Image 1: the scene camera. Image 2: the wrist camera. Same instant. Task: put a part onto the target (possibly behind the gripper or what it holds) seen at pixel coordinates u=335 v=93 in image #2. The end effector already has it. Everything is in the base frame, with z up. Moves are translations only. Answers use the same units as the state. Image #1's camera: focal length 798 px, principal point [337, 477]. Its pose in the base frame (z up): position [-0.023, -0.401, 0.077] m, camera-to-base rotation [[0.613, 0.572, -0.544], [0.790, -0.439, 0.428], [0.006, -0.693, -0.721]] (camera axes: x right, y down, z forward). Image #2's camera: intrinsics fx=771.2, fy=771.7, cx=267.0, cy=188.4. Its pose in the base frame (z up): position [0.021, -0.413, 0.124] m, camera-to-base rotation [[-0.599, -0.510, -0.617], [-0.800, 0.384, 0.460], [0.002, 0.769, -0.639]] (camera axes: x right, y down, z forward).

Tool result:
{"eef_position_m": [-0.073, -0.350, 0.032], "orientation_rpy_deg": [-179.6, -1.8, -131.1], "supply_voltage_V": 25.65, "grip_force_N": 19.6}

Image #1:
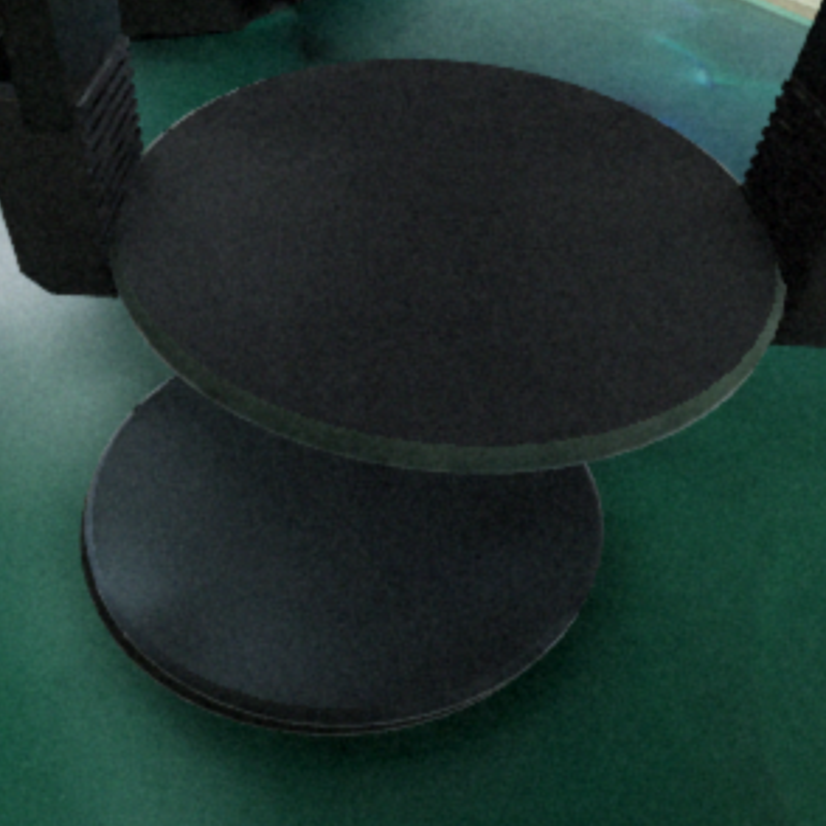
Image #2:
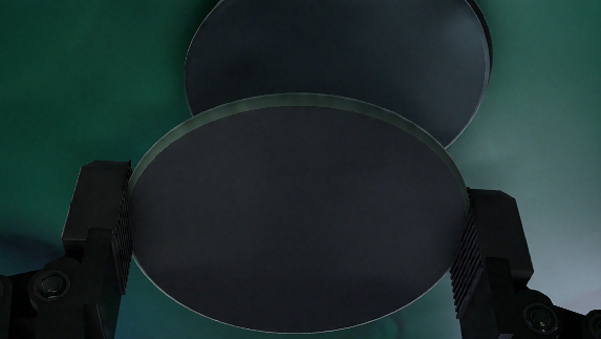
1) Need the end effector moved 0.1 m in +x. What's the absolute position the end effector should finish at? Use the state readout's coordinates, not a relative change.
[0.027, -0.350, 0.032]
